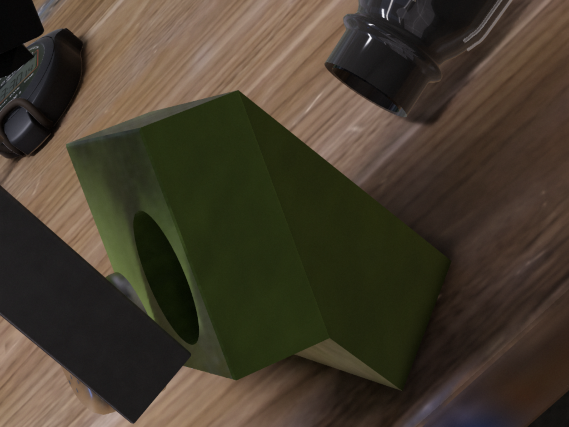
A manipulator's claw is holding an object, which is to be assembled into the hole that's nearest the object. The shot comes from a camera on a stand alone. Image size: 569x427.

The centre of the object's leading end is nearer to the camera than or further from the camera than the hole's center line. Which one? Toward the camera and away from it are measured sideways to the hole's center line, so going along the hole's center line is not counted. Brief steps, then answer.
Leading end at (138, 331), hole at (165, 277)
Gap along the axis ≈ 11.4 mm
Pushed straight in, it lands at (177, 314)
Its miss has a component of 3.2 px further from the camera
Scale that way ≈ 0.96 px/mm
Offset = 3.2 / 0.96 = 3.3 mm
Answer: further

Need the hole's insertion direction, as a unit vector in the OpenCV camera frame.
[0.87, -0.36, 0.33]

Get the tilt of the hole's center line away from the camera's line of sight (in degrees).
75°

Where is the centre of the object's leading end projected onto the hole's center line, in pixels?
(126, 294)
